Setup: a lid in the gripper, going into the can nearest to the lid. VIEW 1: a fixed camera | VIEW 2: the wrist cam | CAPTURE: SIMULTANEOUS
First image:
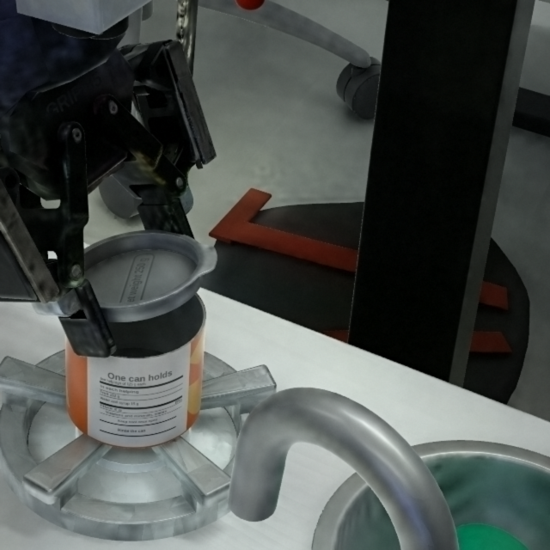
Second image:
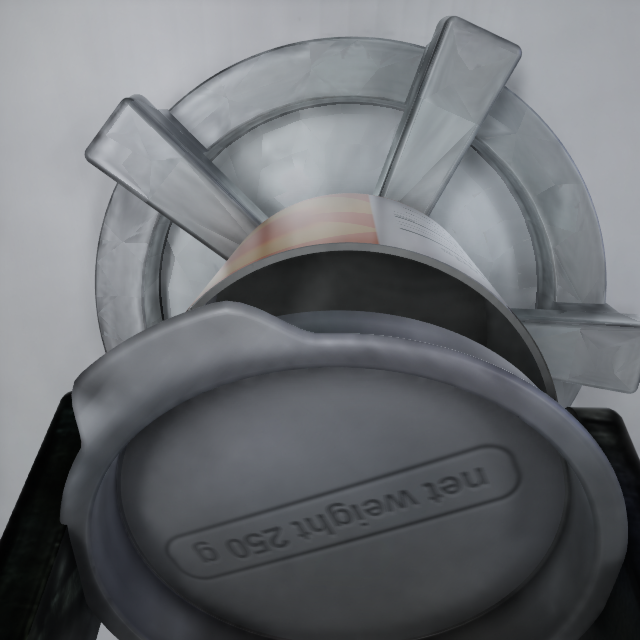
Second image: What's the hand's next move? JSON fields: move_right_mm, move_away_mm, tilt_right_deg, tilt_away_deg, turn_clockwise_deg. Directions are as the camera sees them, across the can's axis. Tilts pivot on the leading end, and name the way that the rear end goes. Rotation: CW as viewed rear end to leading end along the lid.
{"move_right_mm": 1.0, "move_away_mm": -0.2, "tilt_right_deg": 0, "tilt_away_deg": -13, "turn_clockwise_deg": 0}
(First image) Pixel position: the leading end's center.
[137, 284]
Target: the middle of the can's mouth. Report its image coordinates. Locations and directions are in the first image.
[135, 313]
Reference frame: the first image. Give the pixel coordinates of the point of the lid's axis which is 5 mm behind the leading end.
[135, 275]
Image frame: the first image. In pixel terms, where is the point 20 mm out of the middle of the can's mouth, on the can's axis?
[136, 278]
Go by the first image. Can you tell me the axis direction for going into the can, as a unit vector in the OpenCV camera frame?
[-0.07, 0.79, 0.61]
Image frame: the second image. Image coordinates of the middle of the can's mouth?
[347, 447]
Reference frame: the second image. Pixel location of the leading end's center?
[339, 508]
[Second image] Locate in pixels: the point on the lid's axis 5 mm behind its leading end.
[339, 539]
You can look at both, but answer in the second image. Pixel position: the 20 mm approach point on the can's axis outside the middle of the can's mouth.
[347, 527]
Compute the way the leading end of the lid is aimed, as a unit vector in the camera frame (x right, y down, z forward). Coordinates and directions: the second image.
[0.04, -0.52, 0.86]
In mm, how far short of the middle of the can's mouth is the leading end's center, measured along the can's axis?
15.8 mm
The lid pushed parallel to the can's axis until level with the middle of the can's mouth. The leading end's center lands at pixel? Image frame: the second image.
[341, 448]
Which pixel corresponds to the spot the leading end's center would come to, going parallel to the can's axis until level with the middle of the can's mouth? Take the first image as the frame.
[136, 312]
